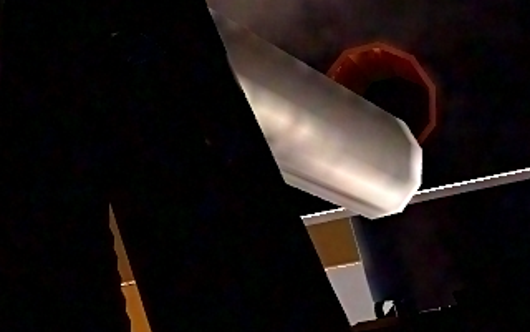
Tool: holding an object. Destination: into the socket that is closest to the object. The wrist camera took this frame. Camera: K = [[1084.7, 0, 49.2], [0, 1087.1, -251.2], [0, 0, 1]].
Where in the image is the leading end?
(374, 164)

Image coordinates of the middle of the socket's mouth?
(378, 100)

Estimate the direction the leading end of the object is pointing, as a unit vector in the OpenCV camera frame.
[0.66, 0.47, 0.59]

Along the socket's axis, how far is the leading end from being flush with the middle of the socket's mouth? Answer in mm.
Hard to tell from nearly end-on: about 5 to 19 mm. A look from the side would settle it.

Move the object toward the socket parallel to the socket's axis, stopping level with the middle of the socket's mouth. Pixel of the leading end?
(387, 169)

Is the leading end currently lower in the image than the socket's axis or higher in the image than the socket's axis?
Lower

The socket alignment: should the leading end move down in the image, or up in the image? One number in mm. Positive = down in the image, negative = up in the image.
-7

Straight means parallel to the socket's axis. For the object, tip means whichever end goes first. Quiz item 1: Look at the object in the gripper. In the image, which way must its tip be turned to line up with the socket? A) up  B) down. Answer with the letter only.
A

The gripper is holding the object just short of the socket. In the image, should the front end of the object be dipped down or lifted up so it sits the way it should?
up

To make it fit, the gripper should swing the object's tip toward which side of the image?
Left
